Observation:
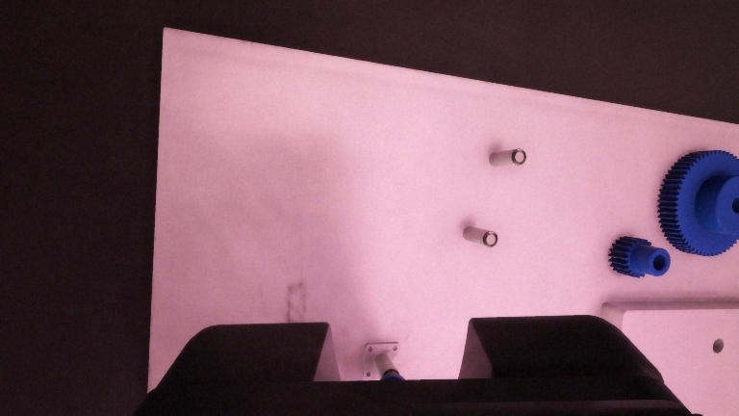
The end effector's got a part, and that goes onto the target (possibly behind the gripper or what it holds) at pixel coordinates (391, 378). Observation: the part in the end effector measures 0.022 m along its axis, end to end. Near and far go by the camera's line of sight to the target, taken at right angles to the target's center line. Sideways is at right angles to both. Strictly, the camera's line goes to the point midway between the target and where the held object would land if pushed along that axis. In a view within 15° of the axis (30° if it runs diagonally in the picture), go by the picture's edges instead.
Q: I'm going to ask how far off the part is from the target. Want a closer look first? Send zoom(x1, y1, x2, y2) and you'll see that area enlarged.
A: zoom(340, 316, 440, 416)
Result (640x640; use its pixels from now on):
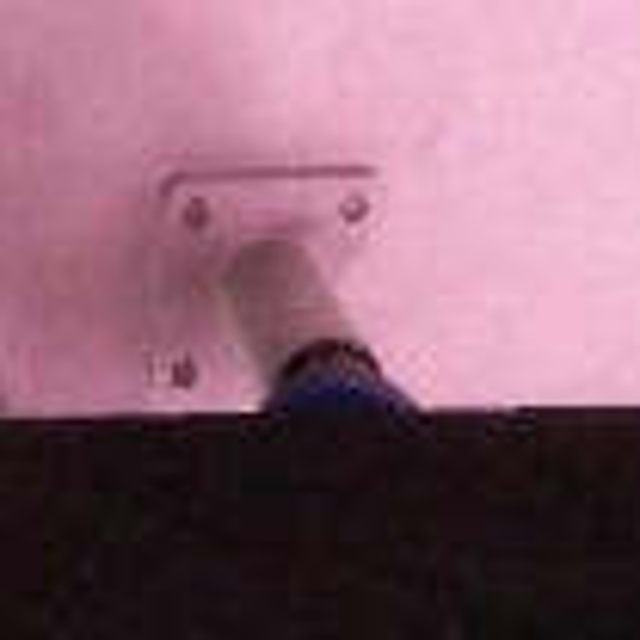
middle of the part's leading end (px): (339, 471)
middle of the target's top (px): (330, 400)
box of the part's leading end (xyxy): [234, 362, 444, 580]
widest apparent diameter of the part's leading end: 218 px
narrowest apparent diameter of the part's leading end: 208 px
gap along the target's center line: 2.2 mm
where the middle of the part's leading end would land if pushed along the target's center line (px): (329, 453)
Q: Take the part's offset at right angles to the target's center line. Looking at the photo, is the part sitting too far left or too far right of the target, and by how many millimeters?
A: Too far left, 1.8 mm
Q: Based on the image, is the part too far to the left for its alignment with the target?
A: Yes
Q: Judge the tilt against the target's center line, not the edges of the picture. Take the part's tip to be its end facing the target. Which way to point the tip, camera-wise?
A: Toward the camera.
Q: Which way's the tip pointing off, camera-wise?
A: Away from the camera.
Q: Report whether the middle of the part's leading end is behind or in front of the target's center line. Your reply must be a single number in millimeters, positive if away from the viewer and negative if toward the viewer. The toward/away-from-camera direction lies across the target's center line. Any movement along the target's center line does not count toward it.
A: 3.4
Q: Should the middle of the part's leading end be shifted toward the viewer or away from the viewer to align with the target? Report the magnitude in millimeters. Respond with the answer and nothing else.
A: toward, 3.4 mm
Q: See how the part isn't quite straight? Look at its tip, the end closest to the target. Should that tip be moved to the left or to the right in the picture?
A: Left
